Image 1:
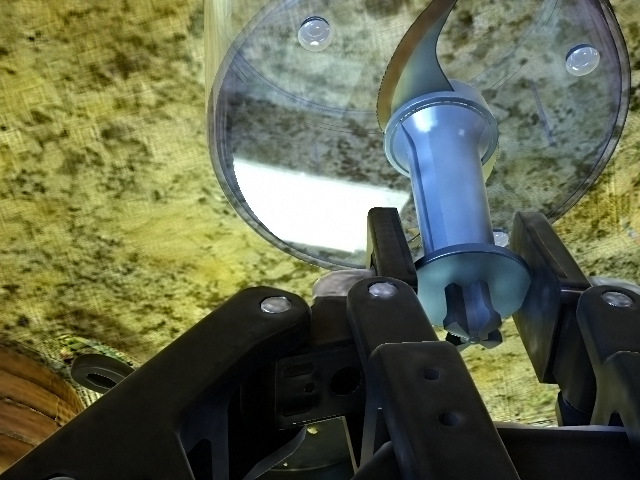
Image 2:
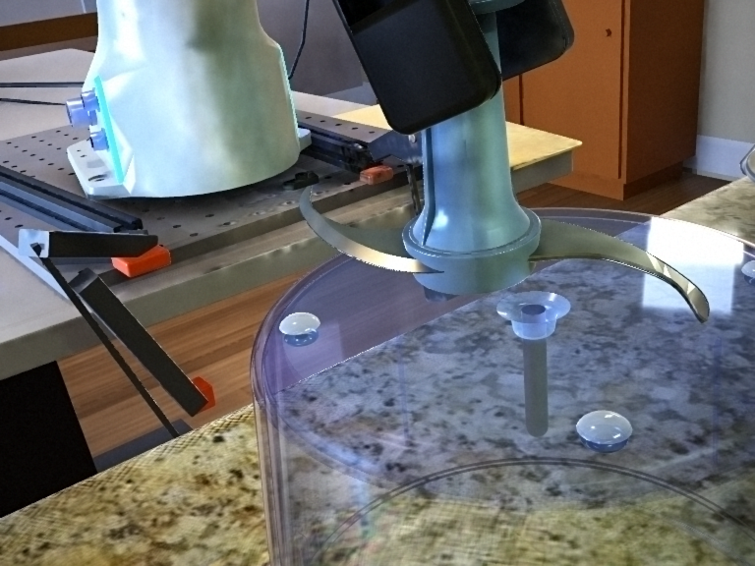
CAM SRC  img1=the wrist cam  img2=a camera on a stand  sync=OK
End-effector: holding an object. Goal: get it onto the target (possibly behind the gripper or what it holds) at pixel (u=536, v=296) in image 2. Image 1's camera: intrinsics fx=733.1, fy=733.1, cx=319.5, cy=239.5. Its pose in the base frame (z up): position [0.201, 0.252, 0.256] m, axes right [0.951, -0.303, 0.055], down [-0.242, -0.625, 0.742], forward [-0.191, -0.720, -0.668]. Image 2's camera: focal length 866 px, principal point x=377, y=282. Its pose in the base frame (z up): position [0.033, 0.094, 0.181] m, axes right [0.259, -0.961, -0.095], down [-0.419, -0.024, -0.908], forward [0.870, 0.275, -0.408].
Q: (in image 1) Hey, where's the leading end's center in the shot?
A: x=436, y=118
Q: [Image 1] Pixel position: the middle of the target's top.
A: x=418, y=156
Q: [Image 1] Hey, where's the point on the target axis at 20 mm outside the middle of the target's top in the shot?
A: x=429, y=207
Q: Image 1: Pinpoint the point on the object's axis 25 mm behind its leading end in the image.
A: x=448, y=185
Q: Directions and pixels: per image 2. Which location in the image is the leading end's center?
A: x=473, y=267
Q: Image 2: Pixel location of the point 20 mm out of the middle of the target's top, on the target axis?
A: x=534, y=203
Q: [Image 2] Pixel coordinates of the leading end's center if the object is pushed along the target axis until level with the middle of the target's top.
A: x=474, y=279
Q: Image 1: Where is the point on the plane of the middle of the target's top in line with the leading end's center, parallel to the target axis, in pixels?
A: x=435, y=111
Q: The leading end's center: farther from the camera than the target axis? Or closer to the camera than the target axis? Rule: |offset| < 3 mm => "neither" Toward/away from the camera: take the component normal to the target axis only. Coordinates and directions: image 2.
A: farther
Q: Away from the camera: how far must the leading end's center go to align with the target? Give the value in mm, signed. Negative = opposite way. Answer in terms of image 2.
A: -9.3
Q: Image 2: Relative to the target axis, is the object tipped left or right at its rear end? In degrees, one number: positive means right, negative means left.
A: -0.8
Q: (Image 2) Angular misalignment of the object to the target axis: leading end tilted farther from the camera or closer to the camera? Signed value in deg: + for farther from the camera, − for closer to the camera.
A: 3.0
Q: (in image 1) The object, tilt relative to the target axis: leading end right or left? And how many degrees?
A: 3.1° right
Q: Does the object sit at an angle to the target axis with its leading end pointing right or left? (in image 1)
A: right
